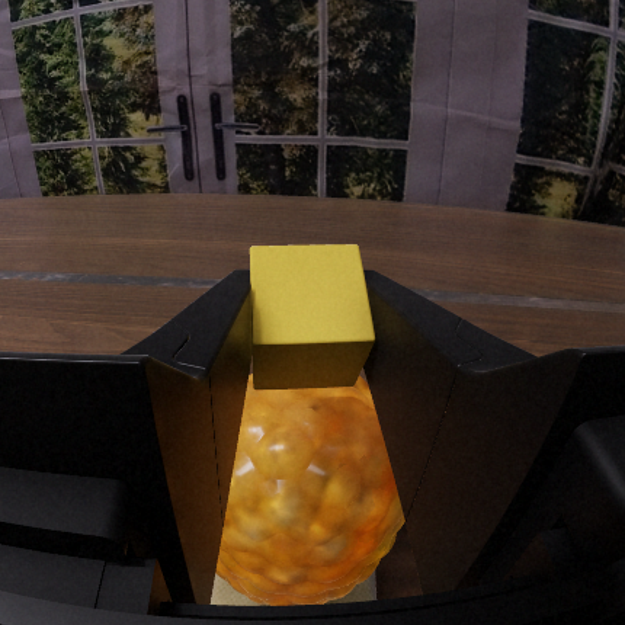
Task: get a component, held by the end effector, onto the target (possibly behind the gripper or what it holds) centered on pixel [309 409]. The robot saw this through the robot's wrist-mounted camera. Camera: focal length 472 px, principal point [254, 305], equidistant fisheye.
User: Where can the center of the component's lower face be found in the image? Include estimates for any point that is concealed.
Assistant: [301, 344]
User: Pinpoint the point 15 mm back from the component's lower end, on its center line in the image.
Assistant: [306, 313]
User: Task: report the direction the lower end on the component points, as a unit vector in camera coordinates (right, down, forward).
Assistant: [0.01, 0.53, 0.85]
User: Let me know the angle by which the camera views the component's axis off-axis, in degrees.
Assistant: 27.4 degrees
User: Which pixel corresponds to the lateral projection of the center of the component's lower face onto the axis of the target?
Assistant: [314, 324]
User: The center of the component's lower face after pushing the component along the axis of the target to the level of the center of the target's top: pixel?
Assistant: [297, 430]
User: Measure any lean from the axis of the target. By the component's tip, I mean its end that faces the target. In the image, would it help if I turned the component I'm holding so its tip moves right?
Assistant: Yes
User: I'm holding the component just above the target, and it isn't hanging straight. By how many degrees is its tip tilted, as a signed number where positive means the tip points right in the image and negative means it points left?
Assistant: -4.0°
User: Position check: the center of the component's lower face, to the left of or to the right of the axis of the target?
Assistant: left
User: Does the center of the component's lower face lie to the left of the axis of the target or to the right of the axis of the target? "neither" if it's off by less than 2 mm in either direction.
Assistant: left
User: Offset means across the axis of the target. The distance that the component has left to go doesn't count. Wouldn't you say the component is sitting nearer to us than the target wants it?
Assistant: Yes
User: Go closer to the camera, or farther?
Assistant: Farther.
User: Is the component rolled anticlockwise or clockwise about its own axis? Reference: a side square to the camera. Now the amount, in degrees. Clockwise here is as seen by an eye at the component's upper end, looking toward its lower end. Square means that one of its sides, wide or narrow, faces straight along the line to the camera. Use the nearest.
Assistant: anticlockwise, 12.5 degrees
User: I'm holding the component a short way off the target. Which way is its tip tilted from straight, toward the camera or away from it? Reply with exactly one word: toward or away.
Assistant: away
